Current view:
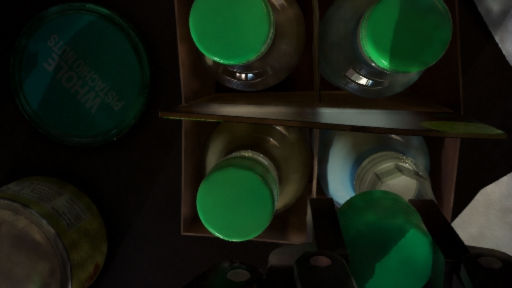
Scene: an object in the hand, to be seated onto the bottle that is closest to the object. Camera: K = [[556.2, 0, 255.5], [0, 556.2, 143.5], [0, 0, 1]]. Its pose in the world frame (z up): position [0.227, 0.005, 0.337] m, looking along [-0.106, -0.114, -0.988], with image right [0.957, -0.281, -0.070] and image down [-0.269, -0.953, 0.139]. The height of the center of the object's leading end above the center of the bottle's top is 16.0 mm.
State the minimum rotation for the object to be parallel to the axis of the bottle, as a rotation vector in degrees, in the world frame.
[-10, 0, 0]

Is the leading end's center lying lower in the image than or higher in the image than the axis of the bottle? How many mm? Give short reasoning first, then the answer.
Leading end at (374, 229), bottle at (403, 203)
Gap along the axis ≈ 16.0 mm
Pushed straight on, it lands at (367, 214)
Its miss has a component of 12.0 px toward the bottom of the picture
Scale that way ≈ 3.1 px/mm
Offset = 12.0 / 3.1 = 3.9 mm
So: 3.9 mm lower

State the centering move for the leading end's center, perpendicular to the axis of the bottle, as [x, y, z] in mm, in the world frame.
[11.6, 0.6, 0.0]

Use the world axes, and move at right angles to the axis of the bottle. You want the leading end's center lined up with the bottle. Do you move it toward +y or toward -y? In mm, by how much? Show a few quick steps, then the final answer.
Move to the right ≈ 10.9 mm, along [0.96, -0.28, 0.00]
Move toward the bottom of the picture ≈ -3.9 mm, along [-0.28, -0.96, 0.00]
y: 10.9 × -0.28 + -3.9 × -0.96 = 0.7 mm
So: 0.7 mm +y

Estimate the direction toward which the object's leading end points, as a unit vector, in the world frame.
[0.00, 0.18, -0.98]

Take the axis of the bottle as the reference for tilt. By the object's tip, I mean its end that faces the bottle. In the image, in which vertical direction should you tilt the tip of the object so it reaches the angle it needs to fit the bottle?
Down

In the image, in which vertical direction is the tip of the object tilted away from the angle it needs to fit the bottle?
Up

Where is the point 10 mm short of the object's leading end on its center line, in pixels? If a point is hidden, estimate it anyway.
(381, 246)

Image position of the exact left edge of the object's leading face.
(330, 229)

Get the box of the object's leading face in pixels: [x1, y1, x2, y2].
[331, 189, 418, 268]

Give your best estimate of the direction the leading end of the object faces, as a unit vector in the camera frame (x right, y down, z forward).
[0.02, -0.31, 0.95]

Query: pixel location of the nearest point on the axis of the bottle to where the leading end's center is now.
(413, 217)

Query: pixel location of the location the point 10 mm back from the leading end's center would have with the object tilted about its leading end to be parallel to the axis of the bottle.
(379, 240)
